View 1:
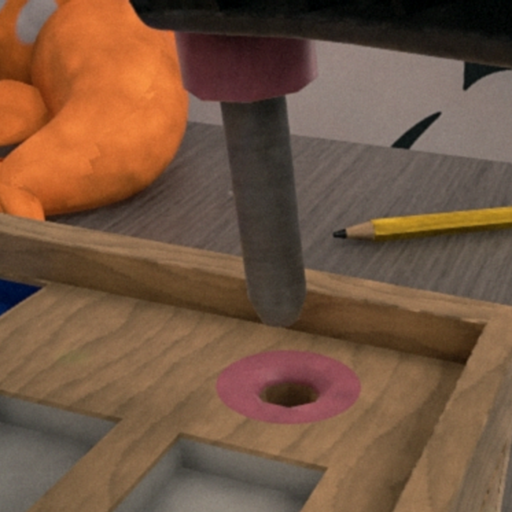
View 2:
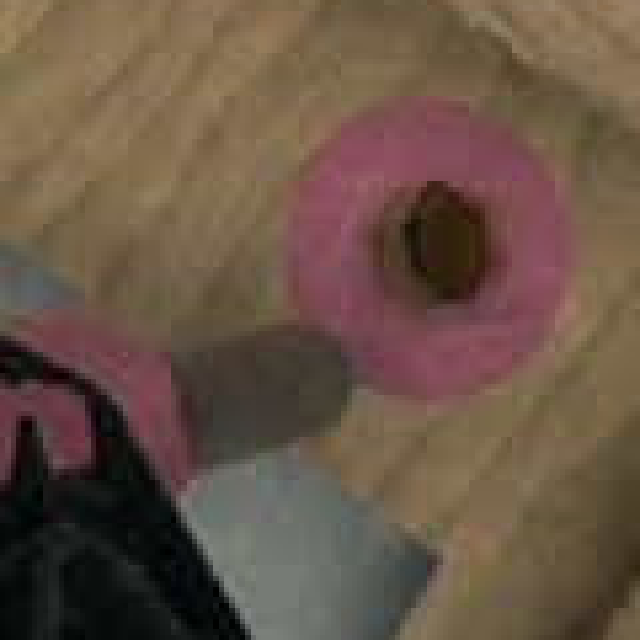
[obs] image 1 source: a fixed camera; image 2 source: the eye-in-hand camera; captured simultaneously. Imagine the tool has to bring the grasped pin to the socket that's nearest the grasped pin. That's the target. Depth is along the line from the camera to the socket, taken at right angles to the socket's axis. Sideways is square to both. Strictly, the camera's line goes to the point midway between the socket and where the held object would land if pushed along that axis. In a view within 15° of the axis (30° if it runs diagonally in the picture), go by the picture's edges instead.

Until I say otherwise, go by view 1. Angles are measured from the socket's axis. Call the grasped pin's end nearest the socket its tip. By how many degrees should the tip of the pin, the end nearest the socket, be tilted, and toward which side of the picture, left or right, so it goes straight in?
7° to the left

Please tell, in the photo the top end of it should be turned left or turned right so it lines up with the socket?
right

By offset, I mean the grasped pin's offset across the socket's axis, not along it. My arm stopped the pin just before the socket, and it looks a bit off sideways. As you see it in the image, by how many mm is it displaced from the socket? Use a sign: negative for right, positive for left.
+1.2 mm

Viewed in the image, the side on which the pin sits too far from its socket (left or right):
Left

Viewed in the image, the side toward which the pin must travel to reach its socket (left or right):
Right

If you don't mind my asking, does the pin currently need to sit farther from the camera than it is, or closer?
farther
